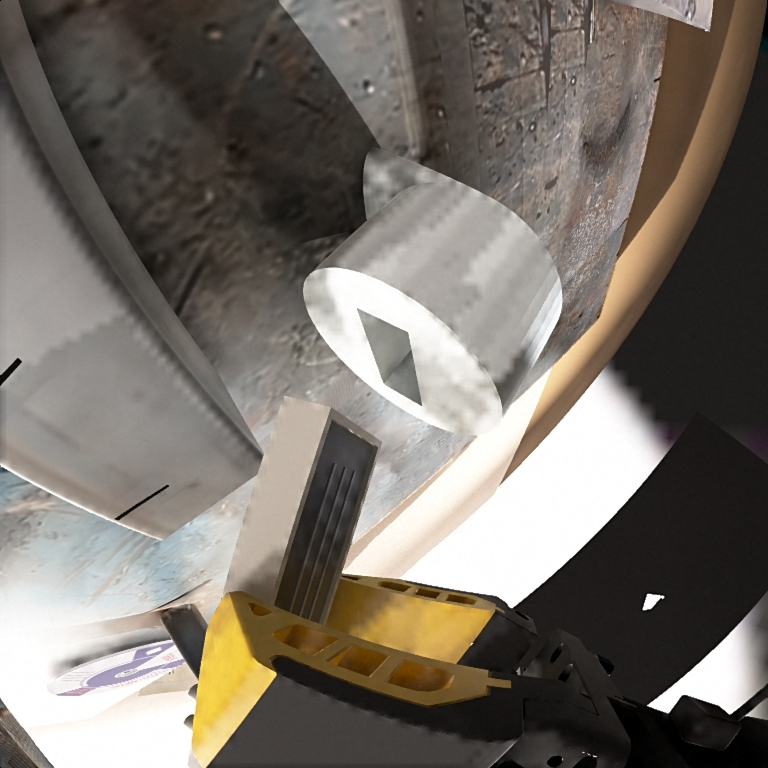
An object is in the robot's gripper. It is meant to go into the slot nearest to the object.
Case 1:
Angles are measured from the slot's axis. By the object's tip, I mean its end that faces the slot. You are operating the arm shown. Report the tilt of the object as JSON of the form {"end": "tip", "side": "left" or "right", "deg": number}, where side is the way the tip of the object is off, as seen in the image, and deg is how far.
{"end": "tip", "side": "left", "deg": 20}
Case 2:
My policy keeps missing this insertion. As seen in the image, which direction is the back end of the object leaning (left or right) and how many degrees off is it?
Right, 20 degrees
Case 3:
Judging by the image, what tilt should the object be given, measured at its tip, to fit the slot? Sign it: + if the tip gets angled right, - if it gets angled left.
20°
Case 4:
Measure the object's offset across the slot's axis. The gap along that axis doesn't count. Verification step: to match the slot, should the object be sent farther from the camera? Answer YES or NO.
NO
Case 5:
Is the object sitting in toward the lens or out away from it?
out
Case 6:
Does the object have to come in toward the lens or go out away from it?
in
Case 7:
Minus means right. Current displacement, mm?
1.7 mm
